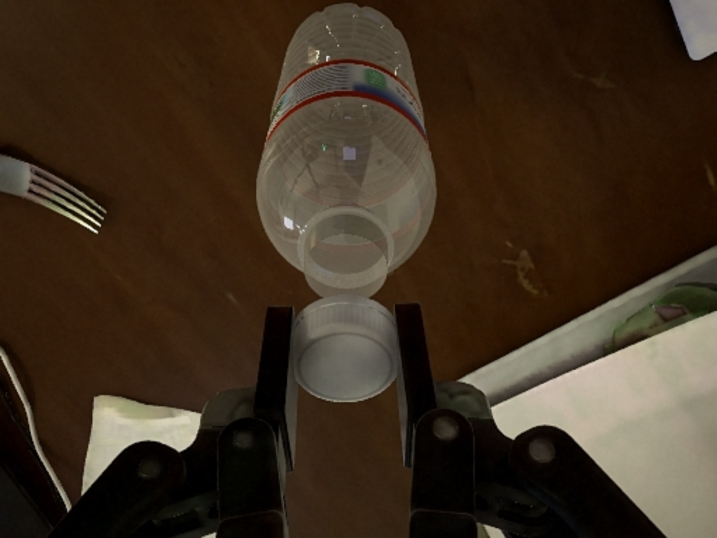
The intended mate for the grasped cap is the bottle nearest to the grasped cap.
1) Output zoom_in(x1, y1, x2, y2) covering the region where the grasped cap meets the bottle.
zoom_in(240, 220, 450, 430)
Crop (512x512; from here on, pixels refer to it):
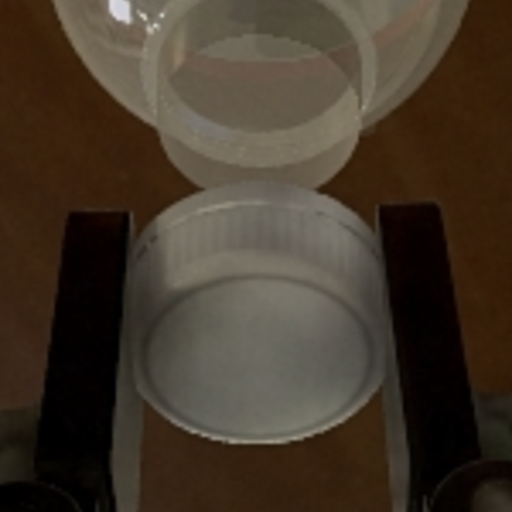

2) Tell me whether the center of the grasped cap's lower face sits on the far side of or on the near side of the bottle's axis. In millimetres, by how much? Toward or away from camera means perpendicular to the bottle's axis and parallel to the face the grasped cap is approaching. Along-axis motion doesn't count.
Far side, 4 mm

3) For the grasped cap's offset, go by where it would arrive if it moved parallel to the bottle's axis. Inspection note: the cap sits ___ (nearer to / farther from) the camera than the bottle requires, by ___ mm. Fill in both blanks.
Farther from, 4 mm

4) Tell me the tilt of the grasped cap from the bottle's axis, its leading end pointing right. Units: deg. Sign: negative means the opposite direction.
-1
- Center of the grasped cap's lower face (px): [257, 282]
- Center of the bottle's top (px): [259, 121]
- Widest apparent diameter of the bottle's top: 206 px
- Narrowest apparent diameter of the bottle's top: 169 px
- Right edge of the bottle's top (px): [362, 122]
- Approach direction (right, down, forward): [-0.01, -0.57, 0.82]
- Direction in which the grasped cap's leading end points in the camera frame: [-0.02, -0.60, 0.80]
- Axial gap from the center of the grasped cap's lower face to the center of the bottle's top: 25 mm
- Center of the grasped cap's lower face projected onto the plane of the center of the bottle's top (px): [259, 149]
